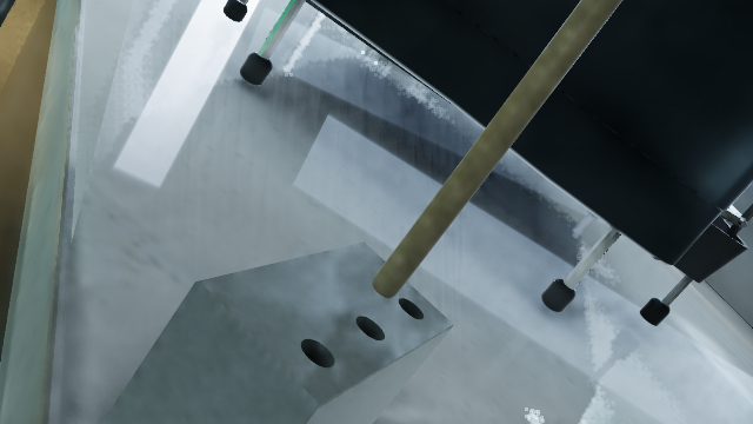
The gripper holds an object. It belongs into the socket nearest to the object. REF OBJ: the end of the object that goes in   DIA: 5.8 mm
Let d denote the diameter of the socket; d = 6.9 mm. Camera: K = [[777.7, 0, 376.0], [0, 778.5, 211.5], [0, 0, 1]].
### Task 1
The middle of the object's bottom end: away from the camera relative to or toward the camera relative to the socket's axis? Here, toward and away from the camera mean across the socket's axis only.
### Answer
away
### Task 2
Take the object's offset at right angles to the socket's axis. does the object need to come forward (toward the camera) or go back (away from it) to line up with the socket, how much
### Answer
forward, 4.2 mm
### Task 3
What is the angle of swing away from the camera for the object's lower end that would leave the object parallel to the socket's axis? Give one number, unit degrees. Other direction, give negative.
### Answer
0
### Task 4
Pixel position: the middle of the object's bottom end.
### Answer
(381, 291)
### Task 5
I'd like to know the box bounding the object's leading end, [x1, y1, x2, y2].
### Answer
[369, 282, 392, 301]
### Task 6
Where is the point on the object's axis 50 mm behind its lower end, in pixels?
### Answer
(535, 90)
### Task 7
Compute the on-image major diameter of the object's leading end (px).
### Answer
28 px
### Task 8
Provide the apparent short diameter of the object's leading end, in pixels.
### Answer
11 px
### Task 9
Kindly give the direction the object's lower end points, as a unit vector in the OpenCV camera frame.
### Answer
[-0.56, 0.77, 0.31]
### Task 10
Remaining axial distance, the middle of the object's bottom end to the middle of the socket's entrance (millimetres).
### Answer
5.9 mm
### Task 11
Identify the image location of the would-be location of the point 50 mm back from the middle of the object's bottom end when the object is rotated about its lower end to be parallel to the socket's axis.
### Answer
(535, 90)
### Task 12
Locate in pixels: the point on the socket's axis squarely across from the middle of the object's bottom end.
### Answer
(387, 306)
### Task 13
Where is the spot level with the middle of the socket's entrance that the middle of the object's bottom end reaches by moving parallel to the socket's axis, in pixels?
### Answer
(365, 312)
